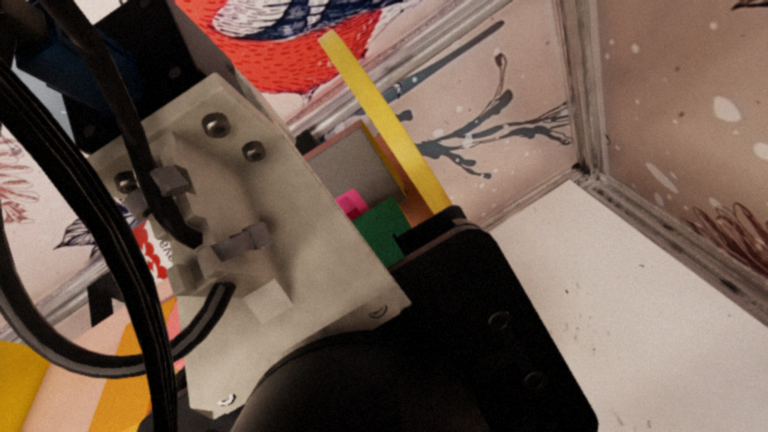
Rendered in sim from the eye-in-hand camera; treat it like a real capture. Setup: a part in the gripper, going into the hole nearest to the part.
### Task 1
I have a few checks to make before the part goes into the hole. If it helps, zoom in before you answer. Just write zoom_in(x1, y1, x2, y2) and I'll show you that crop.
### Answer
zoom_in(250, 110, 500, 360)
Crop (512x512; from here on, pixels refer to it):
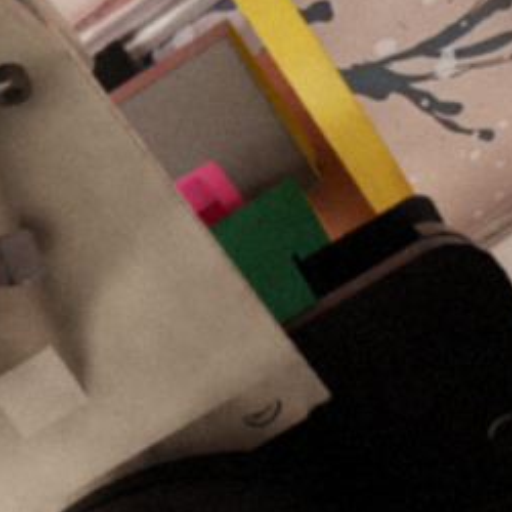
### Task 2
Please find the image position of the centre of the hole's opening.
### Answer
[142, 240]
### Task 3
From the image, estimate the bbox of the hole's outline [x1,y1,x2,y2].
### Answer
[52, 173, 232, 302]
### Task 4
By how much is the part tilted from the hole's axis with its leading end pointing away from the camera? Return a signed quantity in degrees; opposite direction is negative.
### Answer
5
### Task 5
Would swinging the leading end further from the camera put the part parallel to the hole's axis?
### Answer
No
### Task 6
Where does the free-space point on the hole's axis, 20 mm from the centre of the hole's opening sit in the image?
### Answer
[135, 265]
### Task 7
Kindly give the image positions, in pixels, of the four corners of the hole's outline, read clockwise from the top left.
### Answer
[52, 262], [200, 173], [232, 218], [87, 302]
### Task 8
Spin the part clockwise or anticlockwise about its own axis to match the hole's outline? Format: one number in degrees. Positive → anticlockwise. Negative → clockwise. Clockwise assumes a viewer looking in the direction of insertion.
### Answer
1
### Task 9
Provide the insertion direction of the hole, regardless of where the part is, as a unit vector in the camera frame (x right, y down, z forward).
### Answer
[-0.06, -0.43, 0.90]
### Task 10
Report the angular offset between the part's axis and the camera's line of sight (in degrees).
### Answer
24°
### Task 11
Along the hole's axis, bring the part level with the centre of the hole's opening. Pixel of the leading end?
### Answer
[226, 217]
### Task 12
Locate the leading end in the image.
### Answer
[226, 247]
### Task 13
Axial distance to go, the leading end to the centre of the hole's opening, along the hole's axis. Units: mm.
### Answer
24 mm
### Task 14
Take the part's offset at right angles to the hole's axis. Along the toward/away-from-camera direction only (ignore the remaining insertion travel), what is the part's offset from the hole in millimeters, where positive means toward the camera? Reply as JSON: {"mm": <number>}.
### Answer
{"mm": 14}
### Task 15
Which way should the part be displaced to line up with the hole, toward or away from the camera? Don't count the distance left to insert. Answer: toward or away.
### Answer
away
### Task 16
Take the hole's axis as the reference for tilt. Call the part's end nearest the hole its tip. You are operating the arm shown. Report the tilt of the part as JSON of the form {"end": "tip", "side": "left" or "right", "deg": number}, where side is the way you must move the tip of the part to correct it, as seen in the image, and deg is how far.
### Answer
{"end": "tip", "side": "right", "deg": 4}
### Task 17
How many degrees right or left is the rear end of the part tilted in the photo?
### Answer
4° right.
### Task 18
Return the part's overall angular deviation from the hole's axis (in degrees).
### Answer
7°
